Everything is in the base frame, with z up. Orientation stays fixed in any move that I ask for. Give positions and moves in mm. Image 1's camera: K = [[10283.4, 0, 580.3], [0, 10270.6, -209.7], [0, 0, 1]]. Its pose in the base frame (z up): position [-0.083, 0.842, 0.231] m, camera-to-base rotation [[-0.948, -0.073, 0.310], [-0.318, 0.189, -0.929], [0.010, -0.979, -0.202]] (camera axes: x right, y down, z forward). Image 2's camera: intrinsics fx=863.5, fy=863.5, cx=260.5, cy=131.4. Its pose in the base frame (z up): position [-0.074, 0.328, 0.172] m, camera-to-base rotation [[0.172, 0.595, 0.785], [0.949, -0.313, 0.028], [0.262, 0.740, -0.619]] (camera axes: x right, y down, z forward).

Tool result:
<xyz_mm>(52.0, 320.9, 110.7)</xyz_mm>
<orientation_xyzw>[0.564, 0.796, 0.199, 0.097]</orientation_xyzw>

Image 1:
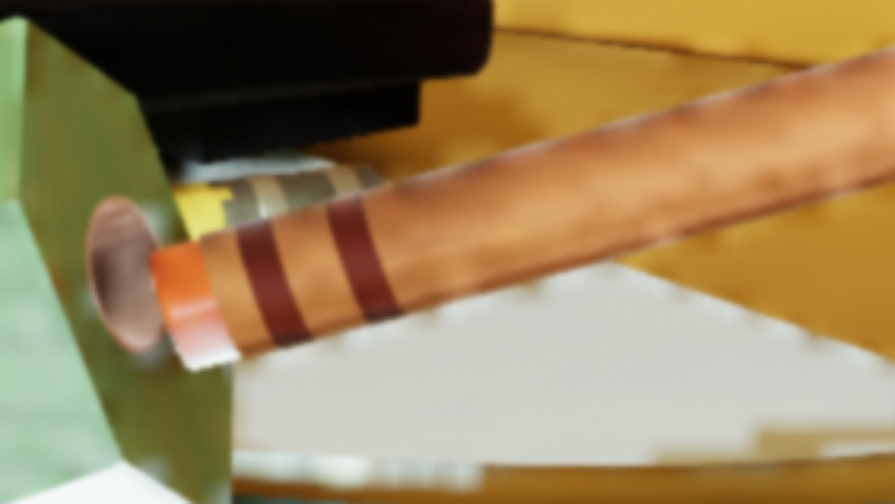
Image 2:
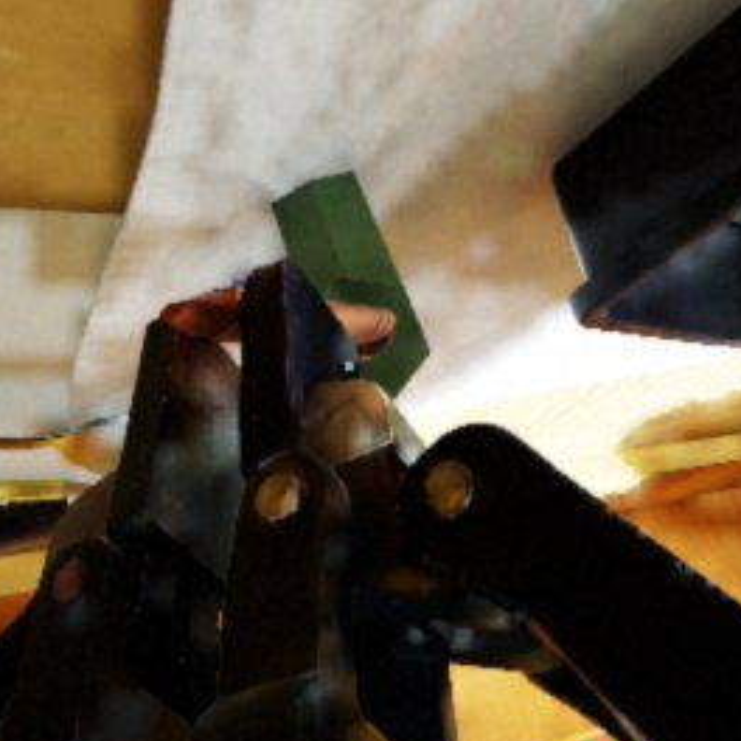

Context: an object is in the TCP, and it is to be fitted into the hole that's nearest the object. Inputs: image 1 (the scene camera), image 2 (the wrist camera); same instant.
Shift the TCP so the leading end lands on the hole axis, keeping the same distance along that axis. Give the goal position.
(53.2, 317.8, 112.6)
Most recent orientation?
[0.564, 0.796, 0.199, 0.097]
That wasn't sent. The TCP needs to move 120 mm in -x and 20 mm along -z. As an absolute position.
(-68.0, 320.9, 90.7)
